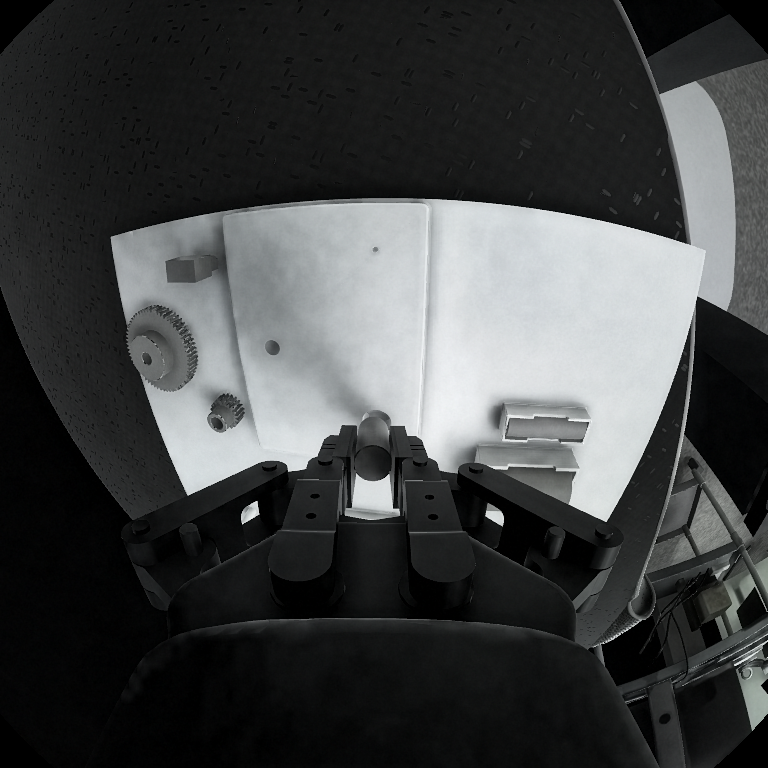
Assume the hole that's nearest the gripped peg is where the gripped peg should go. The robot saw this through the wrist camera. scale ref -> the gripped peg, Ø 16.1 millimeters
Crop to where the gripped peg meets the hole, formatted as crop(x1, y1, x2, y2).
crop(290, 360, 460, 530)
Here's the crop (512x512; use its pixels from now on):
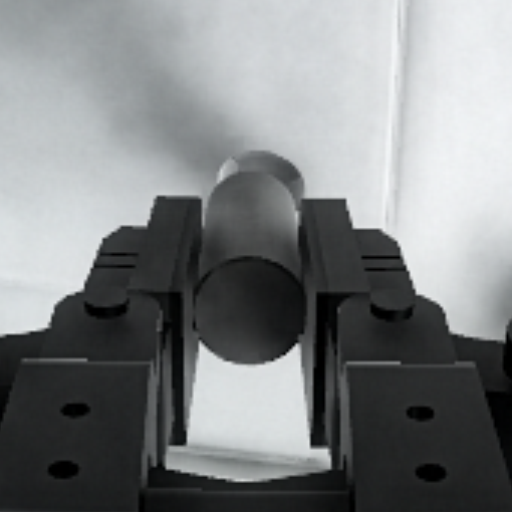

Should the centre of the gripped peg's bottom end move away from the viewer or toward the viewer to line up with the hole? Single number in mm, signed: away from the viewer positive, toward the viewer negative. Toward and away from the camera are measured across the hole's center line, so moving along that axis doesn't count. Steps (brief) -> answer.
Leading end at (250, 213), hole at (261, 188)
Gap along the axis ≈ 12.0 mm
Pushed straight in, it lands at (261, 176)
Its miss has a component of 11.6 px toward the viewer
Scale that way ≈ 4.26 px/mm
Offset = 11.6 / 4.26 = 2.7 mm
Final answer: +2.7

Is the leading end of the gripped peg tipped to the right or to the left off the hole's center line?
Left

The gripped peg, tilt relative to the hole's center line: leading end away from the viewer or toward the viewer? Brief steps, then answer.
Leading end at (250, 213)
30 mm back along its center line: (249, 267)
If it were straight, that would be at (218, 323)
The difference has a component of 53.2 px toward the viewer
At about 4.75 px/mm, that's 53.2 / 4.75 = 11.2 mm
Its rear end leans asin(11.2 / 30) = 22° that way, so its leading end points away from the viewer
Final answer: Away

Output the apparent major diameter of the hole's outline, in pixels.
88

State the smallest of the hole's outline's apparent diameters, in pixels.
71

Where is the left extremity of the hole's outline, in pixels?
(218, 176)

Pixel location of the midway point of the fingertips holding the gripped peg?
(249, 275)

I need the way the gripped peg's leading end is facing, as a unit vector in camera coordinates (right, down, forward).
[-0.03, -0.15, 0.99]

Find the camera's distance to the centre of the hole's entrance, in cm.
20.1 cm

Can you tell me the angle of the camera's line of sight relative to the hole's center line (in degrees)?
36

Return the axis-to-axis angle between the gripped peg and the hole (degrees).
22
